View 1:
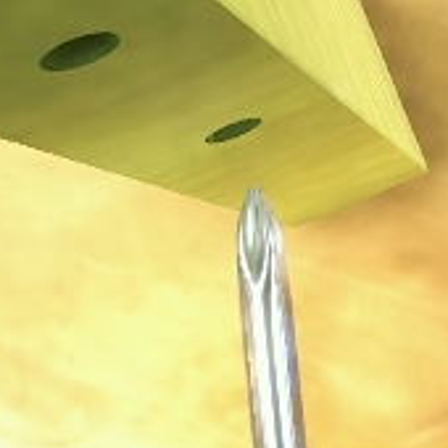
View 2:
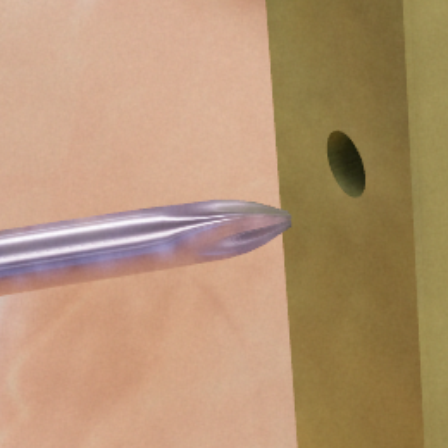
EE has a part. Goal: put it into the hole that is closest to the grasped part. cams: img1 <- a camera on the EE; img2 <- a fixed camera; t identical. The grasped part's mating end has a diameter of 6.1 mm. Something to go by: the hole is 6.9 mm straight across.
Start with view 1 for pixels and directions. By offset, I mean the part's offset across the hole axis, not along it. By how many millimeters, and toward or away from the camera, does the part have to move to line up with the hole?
4 mm toward the camera.
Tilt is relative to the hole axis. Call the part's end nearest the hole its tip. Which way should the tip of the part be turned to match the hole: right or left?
Left
